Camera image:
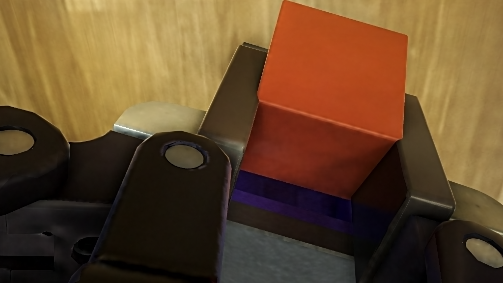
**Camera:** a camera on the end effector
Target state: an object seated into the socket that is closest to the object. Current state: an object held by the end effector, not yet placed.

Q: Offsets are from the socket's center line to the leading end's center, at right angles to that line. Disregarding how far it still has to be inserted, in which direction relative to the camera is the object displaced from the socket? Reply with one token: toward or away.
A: toward

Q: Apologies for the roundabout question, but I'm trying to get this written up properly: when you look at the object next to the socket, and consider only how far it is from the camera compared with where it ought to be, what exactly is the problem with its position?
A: It's too close to the camera

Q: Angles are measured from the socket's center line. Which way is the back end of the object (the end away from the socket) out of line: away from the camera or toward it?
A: Toward it

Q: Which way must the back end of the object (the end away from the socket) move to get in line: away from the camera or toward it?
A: Away from the camera
